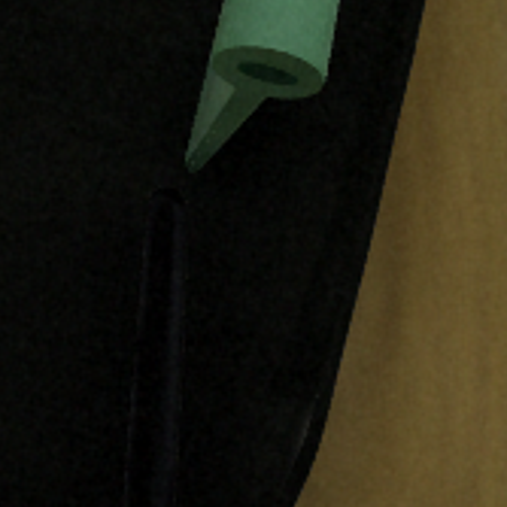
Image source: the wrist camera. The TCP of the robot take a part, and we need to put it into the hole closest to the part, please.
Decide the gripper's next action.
Swing the part's tail end 9° left and 17° to the near side, pivoting on its leading end. Move the part 8 mm right and 10 mm to the near side. Then slide it straight in.
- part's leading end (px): (168, 187)
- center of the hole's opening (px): (267, 73)
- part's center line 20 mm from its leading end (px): (156, 347)
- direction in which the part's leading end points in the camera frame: [0.07, -0.99, 0.10]
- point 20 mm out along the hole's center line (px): (231, 241)
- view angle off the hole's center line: 65°
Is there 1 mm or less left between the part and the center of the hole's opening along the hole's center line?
no
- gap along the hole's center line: 13 mm
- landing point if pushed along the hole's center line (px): (192, 91)
